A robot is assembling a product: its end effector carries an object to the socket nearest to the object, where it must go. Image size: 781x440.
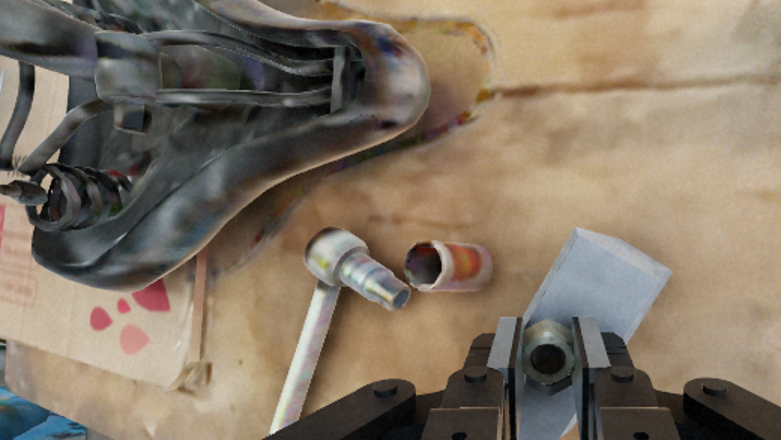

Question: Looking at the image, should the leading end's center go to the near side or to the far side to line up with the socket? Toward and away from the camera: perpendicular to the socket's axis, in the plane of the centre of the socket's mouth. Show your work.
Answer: Leading end at (547, 342), socket at (549, 370)
Gap along the axis ≈ 3.9 mm
Pushed straight in, it lands at (547, 338)
Its miss has a component of 32.4 px to the near side
Scale that way ≈ 3.0 px/mm
Offset = 32.4 / 3.0 = 10.8 mm
So: Far side
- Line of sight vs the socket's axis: 25°
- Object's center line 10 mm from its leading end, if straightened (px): (547, 356)
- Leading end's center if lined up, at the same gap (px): (549, 375)
